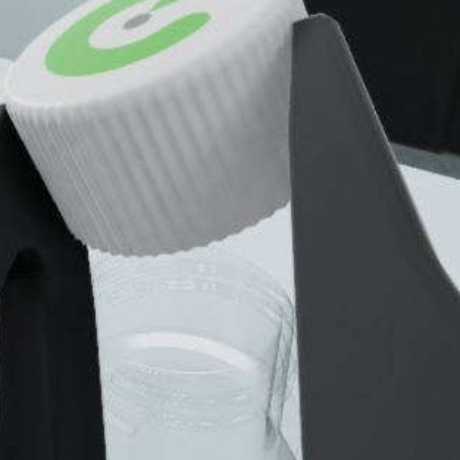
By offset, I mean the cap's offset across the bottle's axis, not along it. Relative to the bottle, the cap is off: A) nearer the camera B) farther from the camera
A
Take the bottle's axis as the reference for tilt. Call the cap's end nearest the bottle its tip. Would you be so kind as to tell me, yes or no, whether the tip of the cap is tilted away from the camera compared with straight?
Yes
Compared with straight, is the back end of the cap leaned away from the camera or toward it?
Toward the camera
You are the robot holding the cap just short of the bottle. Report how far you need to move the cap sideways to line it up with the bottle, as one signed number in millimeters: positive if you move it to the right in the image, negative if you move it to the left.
-0.9 mm
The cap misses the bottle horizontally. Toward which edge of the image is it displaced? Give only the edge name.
right
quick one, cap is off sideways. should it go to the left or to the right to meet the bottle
to the left
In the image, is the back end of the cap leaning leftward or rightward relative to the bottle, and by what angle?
Leftward, 24°
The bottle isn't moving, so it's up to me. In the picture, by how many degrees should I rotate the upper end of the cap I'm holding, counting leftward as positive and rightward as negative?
-24°
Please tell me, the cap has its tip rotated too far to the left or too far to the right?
Too far to the right.
